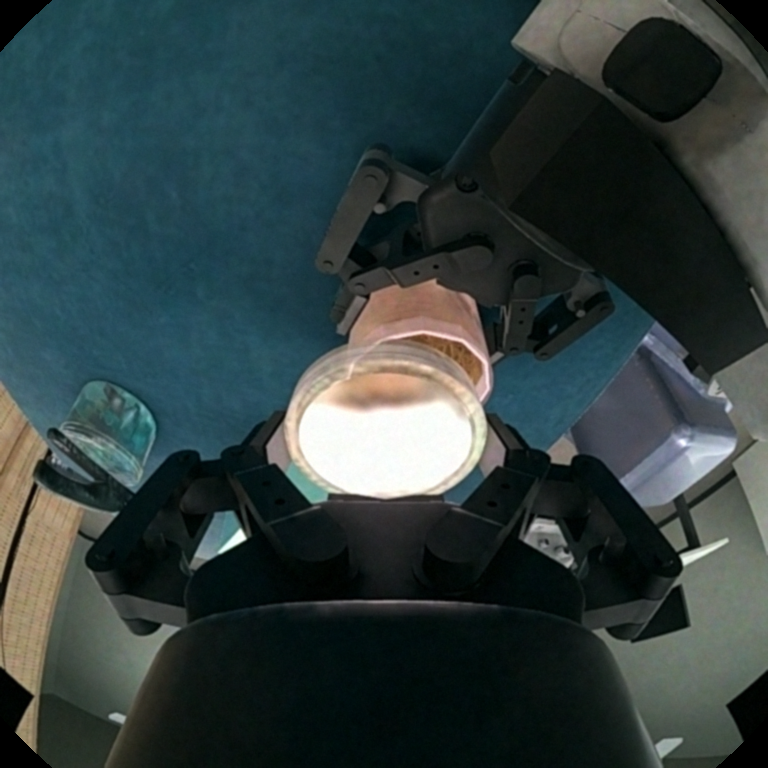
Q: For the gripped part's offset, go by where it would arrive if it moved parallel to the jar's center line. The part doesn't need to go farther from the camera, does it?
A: Yes, it does.
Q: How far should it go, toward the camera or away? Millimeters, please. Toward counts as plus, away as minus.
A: -11.3 mm
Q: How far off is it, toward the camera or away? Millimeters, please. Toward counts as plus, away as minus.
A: +11.3 mm
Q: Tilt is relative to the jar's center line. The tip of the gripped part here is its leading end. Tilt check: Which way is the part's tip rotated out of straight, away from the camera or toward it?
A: The tip is rotated 11° away from the camera.
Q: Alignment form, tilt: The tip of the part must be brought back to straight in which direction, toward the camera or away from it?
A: The tip must be brought back 11° toward the camera.
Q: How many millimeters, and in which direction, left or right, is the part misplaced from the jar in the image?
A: 15.0 mm, left
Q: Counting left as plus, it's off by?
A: 15.0 mm
